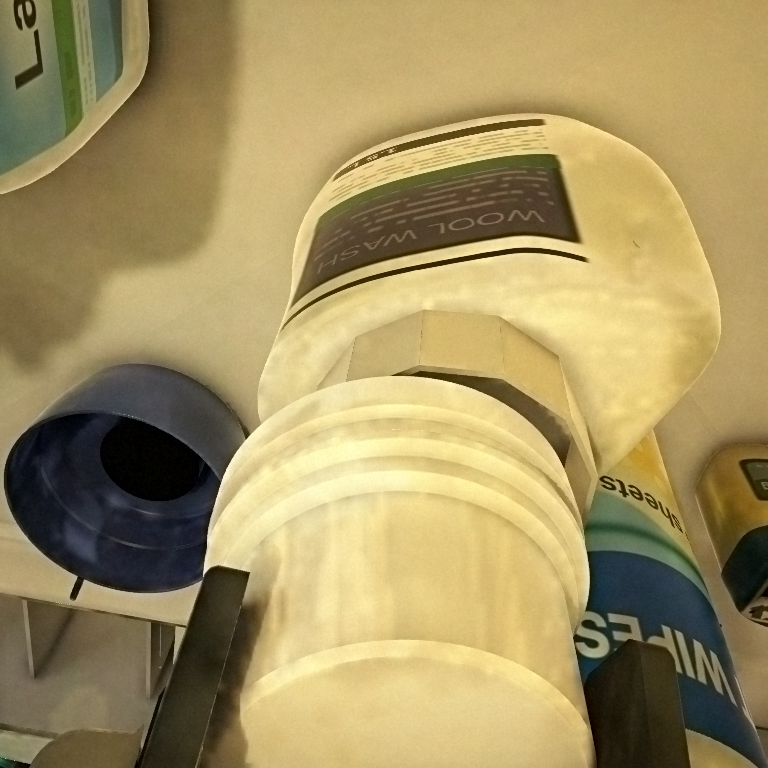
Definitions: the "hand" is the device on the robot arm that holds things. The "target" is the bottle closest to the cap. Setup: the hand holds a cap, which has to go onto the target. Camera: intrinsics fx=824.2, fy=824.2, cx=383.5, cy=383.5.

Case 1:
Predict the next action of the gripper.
Tilt the cap's back end 4.5 degrees to the left and 2.8 degrees further from the camera, pivoting on its leading end. Shift the cap 10.4 mm to the right and 3.1 mm nearer to the camera. Then guide it straight on.
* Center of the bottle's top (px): (444, 494)
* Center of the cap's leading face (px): (394, 521)
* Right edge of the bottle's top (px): (596, 505)
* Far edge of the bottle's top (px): (435, 601)
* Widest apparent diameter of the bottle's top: 298 px
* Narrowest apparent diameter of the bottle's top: 233 px
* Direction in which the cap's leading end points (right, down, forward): [0.00, -0.48, 0.88]
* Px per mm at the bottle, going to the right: 4.6
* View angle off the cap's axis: 38.3 degrees
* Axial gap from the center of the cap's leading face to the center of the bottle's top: 6.7 mm
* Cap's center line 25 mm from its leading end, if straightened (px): (384, 610)
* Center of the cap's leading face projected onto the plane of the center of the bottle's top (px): (396, 501)
